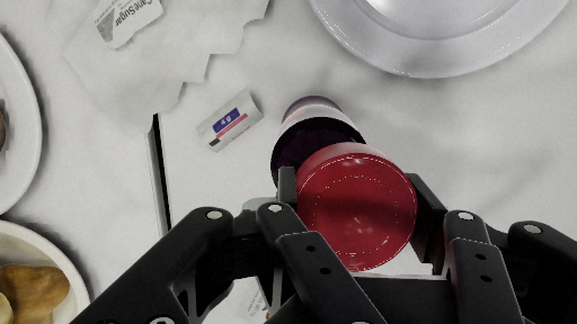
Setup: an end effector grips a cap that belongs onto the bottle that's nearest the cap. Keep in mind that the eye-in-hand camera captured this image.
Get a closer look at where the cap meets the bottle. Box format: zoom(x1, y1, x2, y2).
zoom(240, 50, 440, 250)
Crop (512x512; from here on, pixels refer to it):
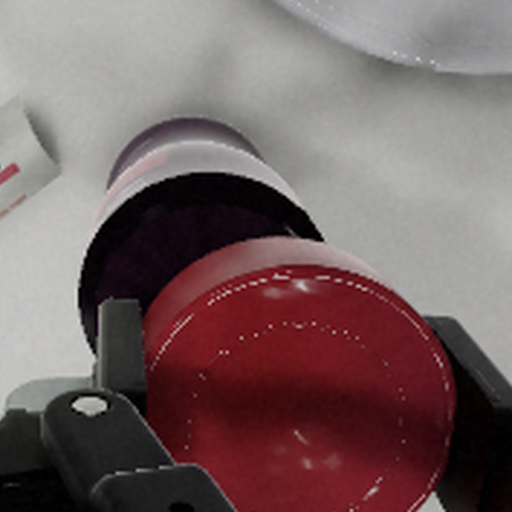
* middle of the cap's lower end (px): (274, 379)
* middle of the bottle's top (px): (210, 318)
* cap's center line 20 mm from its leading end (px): (294, 425)
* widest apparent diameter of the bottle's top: 234 px
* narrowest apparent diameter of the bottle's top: 218 px
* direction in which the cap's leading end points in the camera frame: [0.00, -0.25, 0.97]
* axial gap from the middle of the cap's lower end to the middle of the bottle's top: 14.1 mm
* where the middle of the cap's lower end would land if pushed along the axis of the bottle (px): (264, 350)
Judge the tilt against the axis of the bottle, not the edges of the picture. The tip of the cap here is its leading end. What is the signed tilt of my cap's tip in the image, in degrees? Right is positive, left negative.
-2°
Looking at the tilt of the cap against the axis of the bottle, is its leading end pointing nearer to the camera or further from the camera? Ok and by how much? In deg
further, 2°
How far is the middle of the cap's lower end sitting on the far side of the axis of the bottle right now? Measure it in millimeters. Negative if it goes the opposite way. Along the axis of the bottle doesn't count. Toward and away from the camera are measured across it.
8.5
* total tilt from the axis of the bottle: 3°
